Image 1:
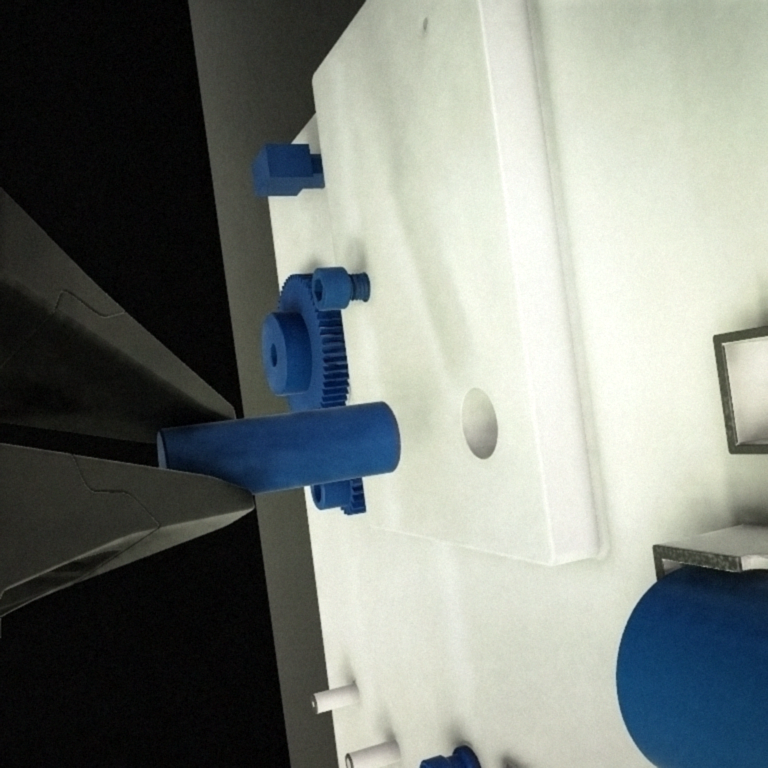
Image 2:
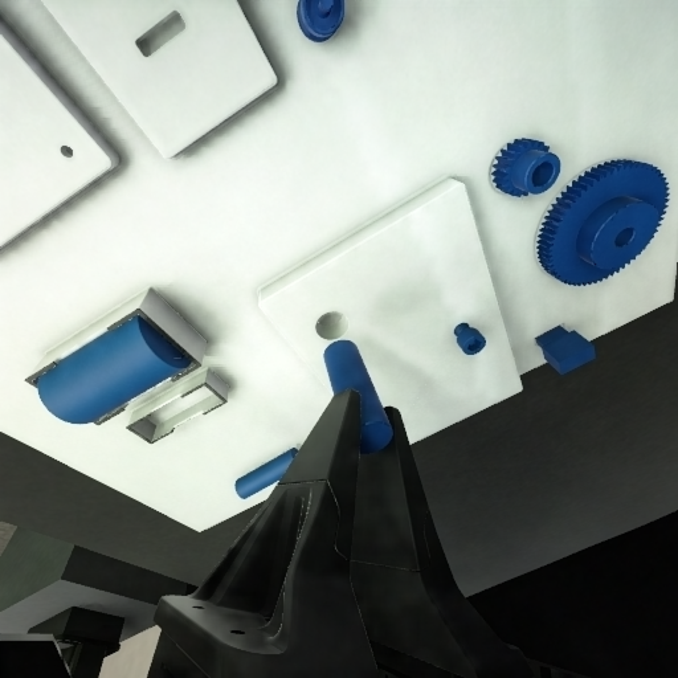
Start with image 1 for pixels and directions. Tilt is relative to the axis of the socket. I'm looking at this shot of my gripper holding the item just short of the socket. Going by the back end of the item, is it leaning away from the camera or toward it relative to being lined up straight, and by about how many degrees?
Away from the camera, 2°
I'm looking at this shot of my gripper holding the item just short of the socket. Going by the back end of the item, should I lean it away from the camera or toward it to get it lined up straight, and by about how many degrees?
Toward the camera, 2°
